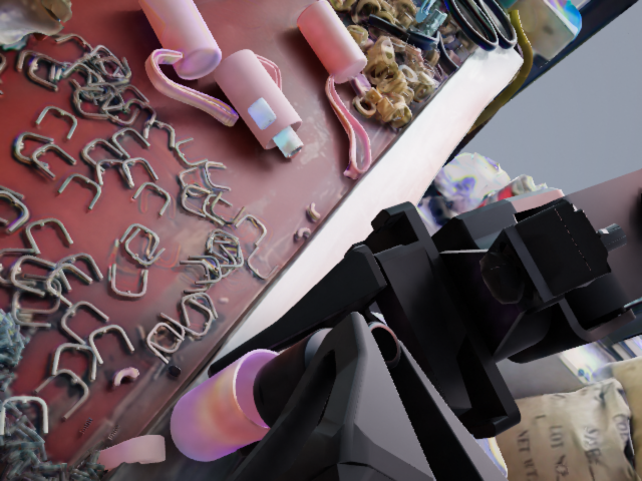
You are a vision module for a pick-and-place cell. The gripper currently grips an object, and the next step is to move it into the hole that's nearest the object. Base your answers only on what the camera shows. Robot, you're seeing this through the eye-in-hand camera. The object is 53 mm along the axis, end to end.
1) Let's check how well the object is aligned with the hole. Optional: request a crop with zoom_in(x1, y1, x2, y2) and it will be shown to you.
zoom_in(170, 231, 420, 481)
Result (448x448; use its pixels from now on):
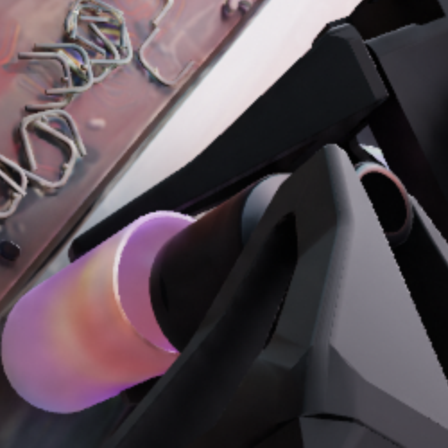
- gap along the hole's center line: 12.3 mm
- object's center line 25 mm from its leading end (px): (282, 256)
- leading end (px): (207, 297)
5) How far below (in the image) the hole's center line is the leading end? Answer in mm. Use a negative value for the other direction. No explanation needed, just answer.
+5.2
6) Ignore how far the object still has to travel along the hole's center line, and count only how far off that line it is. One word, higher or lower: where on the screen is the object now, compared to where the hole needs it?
lower
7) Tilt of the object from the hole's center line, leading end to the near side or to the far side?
near side
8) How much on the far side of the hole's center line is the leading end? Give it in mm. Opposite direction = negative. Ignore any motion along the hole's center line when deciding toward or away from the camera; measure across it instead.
-3.4
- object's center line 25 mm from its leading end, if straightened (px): (280, 260)
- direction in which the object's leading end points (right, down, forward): [-0.58, 0.47, 0.67]
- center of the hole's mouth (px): (178, 283)
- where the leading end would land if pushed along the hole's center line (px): (176, 312)
